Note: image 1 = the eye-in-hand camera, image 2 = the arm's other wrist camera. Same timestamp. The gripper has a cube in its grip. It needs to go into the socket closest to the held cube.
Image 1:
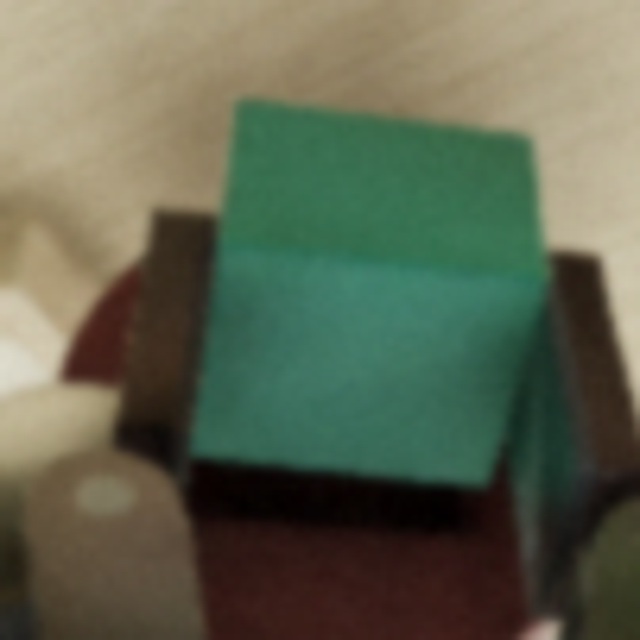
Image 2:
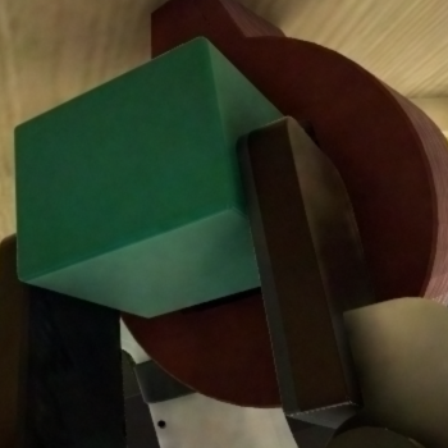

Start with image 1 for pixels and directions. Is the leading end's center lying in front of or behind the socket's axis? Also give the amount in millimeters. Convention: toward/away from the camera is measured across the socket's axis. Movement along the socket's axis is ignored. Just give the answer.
1 mm in front

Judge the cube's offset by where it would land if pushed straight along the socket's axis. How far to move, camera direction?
1 mm away from the camera.

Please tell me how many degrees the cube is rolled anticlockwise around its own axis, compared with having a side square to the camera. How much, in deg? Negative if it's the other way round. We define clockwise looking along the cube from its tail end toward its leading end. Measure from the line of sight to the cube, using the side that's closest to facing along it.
+7.5

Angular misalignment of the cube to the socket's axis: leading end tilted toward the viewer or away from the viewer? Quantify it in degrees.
15.8° toward

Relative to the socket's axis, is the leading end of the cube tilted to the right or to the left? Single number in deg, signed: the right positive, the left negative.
-0.9
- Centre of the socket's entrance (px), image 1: (336, 423)
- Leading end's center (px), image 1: (341, 394)
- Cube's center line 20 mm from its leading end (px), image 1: (368, 266)
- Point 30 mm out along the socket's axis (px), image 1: (361, 292)
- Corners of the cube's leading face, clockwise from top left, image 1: (203, 303), (481, 335), (489, 492), (185, 460)
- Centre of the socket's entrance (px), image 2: (242, 221)
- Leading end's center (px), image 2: (221, 225)
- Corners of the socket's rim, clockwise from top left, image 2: (146, 185), (309, 116), (357, 264), (182, 317)
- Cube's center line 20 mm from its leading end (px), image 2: (156, 188)
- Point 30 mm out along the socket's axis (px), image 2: (151, 220)
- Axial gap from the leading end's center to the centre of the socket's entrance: 9 mm
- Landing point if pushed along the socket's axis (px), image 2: (243, 225)
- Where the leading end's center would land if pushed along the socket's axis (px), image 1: (335, 429)
